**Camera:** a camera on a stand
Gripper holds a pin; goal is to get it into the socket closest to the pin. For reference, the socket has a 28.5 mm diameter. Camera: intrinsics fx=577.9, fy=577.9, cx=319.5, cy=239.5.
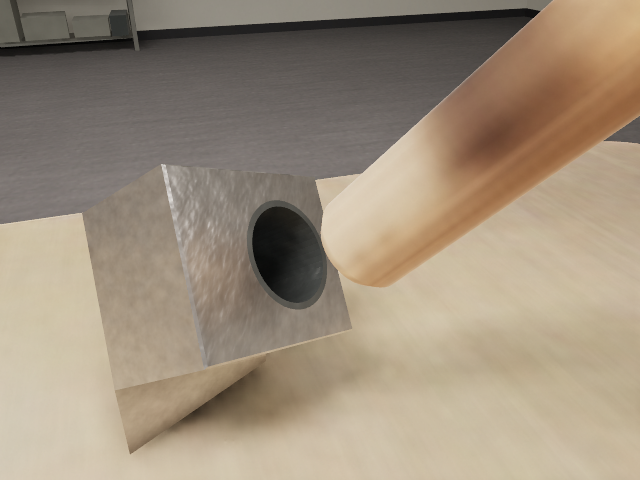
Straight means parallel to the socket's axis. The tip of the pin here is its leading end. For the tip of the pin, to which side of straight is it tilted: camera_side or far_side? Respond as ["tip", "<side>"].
["tip", "far_side"]
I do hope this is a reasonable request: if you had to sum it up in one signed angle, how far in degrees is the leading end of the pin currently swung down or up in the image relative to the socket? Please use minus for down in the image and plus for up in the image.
-15°
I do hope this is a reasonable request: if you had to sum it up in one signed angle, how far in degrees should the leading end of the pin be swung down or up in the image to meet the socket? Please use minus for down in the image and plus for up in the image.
+15°
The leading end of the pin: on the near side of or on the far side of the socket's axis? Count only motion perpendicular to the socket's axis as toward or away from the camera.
Far side
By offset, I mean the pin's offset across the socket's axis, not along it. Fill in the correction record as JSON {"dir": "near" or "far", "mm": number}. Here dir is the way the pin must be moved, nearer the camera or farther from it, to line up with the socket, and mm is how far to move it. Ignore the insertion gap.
{"dir": "near", "mm": 1.5}
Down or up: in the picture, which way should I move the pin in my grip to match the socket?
up
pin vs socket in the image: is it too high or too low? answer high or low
low
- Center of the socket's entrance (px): (289, 253)
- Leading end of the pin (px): (353, 249)
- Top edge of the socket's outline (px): (272, 206)
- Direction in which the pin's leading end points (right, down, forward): [-0.59, 0.51, 0.63]
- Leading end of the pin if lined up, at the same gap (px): (344, 233)
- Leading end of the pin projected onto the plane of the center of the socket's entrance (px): (298, 268)
